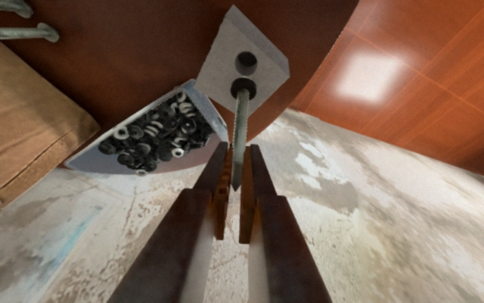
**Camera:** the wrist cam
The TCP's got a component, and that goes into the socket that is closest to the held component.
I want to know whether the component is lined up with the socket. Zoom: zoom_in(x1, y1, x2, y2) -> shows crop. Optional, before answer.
zoom_in(150, 0, 350, 200)
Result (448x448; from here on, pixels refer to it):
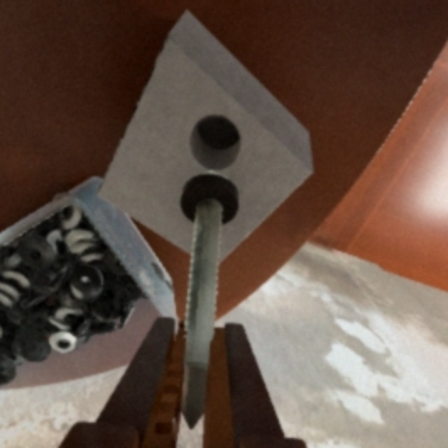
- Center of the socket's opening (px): (215,144)
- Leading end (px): (211,184)
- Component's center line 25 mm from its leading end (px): (203,275)
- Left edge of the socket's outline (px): (190,136)
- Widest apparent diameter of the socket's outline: 56 px
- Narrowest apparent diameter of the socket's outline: 51 px
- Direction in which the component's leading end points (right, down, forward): [0.07, -0.94, 0.34]
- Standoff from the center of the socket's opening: 27.4 mm
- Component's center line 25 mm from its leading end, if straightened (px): (195,252)
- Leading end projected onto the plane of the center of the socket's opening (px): (222,134)
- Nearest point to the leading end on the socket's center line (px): (202,194)
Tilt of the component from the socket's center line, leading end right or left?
Left
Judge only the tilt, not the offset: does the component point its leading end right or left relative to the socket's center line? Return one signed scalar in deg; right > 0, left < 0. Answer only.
-7
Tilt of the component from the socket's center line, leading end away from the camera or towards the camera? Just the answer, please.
Towards
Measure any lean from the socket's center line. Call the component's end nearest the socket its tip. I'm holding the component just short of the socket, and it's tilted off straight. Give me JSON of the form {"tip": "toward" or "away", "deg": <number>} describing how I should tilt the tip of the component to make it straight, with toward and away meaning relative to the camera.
{"tip": "away", "deg": 15}
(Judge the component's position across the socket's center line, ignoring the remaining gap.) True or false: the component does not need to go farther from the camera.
False
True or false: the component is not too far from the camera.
True
